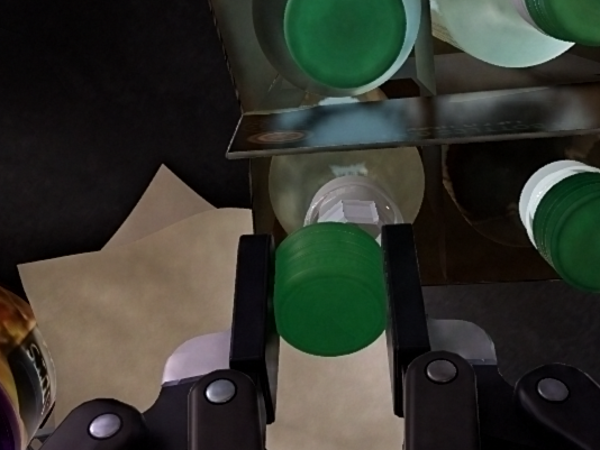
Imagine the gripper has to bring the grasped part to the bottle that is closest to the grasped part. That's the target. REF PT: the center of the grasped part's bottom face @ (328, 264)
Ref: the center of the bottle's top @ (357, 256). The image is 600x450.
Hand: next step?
Swing the grasped part's rear end 17° toward the camera, pivoting on its leading end. Shift the grasped part 6.7 mm right. Then guide it straight on.
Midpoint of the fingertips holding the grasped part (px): (330, 264)
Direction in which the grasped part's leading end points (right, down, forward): [-0.04, -0.63, 0.78]
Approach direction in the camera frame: [-0.03, -0.37, 0.93]
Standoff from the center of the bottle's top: 3.6 mm
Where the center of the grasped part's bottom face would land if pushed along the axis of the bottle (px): (328, 258)
